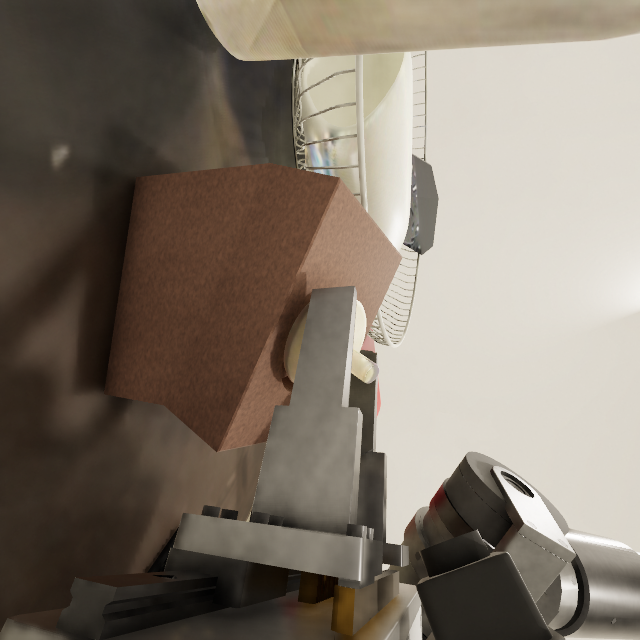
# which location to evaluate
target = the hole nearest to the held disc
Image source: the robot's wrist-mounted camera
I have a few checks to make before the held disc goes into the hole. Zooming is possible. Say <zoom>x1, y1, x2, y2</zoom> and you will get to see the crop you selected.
<zoom>200, 210, 430, 440</zoom>
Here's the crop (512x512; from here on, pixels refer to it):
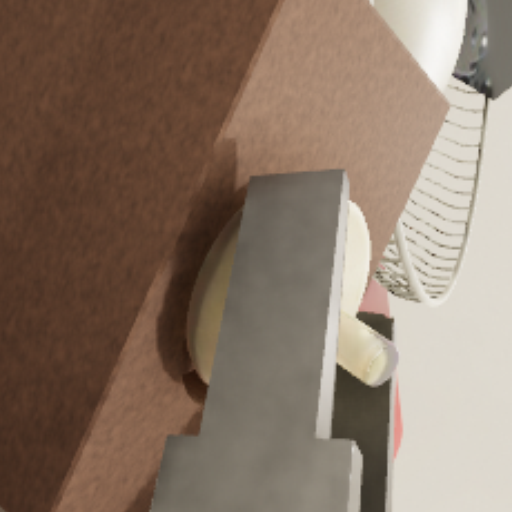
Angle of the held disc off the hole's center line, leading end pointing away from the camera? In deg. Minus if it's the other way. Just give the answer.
1
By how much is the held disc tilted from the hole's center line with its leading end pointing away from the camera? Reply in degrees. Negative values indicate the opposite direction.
1
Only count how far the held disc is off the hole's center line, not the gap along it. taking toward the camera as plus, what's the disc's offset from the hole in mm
+7.3 mm
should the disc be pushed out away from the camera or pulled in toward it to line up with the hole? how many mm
pushed out away from the camera, 7.3 mm
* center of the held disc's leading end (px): x=259, y=284
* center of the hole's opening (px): x=256, y=310
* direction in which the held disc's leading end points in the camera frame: [-0.78, -0.35, 0.51]
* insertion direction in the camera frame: [-0.78, -0.37, 0.50]
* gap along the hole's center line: 1.9 mm
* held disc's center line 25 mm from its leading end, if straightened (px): x=373, y=342
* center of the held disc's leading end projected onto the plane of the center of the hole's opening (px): x=251, y=280
